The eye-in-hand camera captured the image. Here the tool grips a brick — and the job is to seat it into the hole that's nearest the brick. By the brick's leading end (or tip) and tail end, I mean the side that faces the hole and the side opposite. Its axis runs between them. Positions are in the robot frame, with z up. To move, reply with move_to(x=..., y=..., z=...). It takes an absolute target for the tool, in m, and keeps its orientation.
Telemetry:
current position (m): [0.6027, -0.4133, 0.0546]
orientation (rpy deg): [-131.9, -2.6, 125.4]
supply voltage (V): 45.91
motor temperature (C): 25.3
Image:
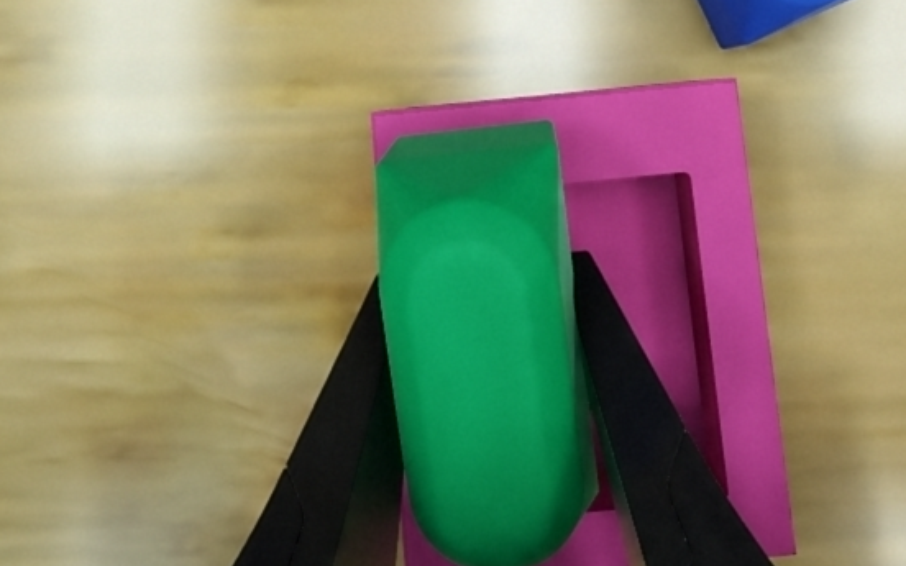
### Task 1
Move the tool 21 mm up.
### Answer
move_to(x=0.6027, y=-0.4133, z=0.0756)
